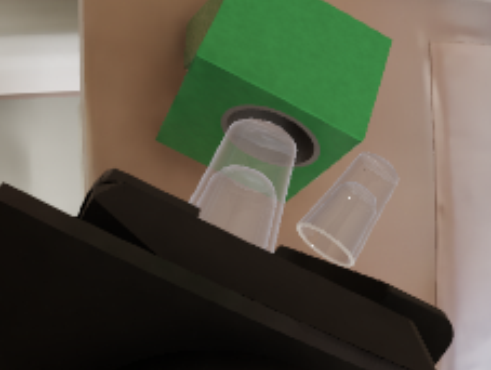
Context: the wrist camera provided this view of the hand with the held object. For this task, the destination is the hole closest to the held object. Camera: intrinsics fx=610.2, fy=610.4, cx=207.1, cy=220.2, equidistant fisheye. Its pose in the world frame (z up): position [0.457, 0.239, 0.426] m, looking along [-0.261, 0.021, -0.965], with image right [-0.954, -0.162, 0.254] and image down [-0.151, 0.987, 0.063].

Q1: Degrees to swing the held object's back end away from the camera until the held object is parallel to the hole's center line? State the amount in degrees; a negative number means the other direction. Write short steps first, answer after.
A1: If it were straight, the held object would be seen about 60° from end-on
It's seen about 56° from end-on
Its back end leans 60 - 56 = 4° closer to the camera, so its leading end points farther from the camera
Answer: +4

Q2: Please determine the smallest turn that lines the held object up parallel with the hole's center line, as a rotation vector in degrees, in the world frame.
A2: [-4, 1, 0]

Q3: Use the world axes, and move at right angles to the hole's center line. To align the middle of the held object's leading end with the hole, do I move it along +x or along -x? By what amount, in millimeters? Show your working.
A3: Move right ≈ 2.0 mm, along [-0.93, 0.22, 0.30]
Move farther from the camera ≈ 0.5 mm, along [-0.20, 0.38, -0.90]
x: 2.0 × -0.93 + 0.5 × -0.2 = -2.0 mm
Answer: 2.0 mm -x

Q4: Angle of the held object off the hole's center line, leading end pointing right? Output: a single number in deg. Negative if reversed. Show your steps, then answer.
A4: Leading end at [262, 140]
30 mm back along its center line: [234, 214]
If it were straight, that would be at [232, 216]
The difference has a component of 1.8 px right
At about 3.16 px/mm, that's 1.8 / 3.16 = 0.6 mm
Its back end leans asin(0.6 / 30) = 1° that way, so its leading end points left
Answer: -1

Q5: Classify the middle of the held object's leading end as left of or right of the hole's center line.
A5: Left

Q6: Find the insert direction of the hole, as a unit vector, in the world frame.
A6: [-0.31, -0.90, -0.31]
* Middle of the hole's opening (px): [269, 137]
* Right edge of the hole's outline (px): [312, 155]
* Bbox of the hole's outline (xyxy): [226, 108, 314, 164]
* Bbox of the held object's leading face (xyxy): [228, 116, 297, 162]
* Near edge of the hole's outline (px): [279, 114]
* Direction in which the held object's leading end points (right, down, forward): [0.34, -0.84, 0.43]
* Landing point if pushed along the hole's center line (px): [264, 135]
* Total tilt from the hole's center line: 4°
